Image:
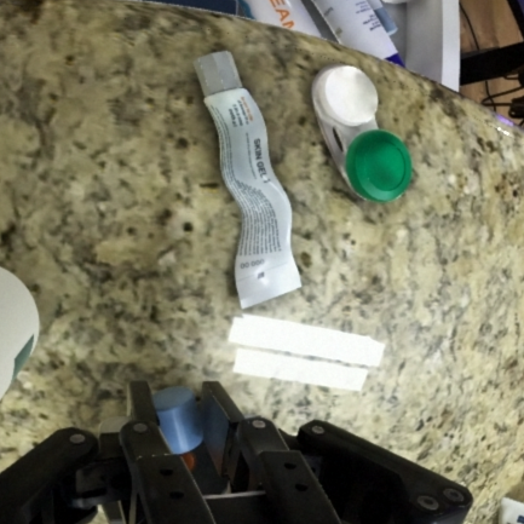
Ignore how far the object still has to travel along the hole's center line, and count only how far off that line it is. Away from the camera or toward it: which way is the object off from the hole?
away
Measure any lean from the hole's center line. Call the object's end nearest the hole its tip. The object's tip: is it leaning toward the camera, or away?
toward
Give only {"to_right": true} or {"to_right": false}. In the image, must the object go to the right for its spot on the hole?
{"to_right": false}
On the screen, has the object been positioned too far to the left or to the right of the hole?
It has been positioned too far to the right.
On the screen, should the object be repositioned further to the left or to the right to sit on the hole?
It should be repositioned further to the left.
